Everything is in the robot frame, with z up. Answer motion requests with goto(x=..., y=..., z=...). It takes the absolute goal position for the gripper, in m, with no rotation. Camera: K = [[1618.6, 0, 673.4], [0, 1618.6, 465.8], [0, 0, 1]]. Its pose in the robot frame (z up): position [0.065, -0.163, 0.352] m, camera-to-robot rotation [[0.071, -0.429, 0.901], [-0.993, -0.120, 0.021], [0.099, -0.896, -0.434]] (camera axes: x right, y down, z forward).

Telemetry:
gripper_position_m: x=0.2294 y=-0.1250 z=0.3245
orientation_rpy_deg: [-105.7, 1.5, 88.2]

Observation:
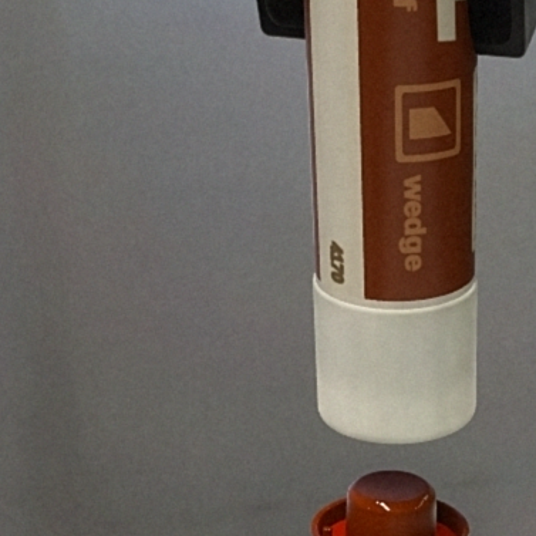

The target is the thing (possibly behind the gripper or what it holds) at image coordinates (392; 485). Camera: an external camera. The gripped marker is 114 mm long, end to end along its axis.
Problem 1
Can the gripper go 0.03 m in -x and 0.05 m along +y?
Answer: goto(x=0.1994, y=-0.0750, z=0.3245)

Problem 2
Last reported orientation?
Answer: [-105.7, 1.5, 88.2]
